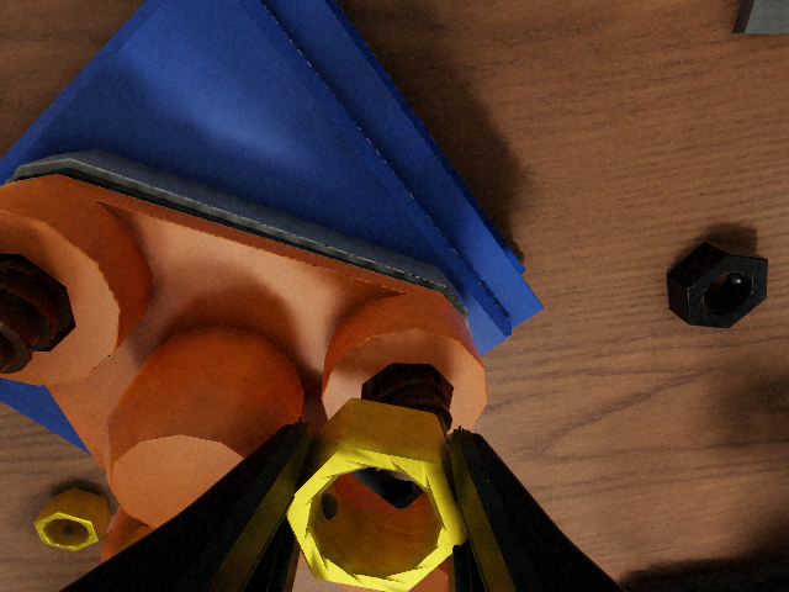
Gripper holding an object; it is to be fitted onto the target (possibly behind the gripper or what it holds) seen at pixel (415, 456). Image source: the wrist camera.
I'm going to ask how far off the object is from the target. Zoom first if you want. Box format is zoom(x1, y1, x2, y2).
zoom(240, 312, 520, 592)
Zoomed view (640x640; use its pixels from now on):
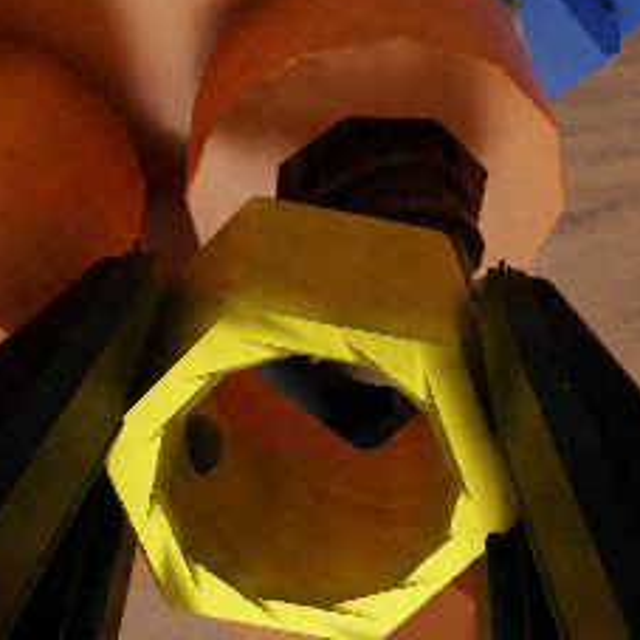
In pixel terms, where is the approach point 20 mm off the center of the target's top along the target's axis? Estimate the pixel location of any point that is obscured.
(431, 524)
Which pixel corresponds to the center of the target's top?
(400, 331)
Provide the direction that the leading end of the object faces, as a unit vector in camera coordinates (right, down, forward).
[0.02, -0.27, 0.96]
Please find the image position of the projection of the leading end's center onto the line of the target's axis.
(407, 370)
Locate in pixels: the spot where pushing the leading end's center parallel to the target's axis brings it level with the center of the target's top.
(315, 313)
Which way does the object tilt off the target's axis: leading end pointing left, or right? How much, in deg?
4.9° right
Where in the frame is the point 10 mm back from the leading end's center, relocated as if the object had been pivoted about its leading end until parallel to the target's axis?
(324, 448)
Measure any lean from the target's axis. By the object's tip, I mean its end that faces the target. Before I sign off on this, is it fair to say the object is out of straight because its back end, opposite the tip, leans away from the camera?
No
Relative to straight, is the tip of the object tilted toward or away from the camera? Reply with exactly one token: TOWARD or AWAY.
AWAY
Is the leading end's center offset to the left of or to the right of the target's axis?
left
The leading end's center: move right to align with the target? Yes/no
yes
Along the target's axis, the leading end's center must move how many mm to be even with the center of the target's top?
4.7 mm
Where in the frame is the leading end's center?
(318, 352)
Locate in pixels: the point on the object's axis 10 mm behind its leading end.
(311, 429)
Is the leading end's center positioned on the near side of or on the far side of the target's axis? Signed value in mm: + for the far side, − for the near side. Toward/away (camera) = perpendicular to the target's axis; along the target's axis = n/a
-3.8
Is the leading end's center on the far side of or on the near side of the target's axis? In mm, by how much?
3.8 mm to the near side
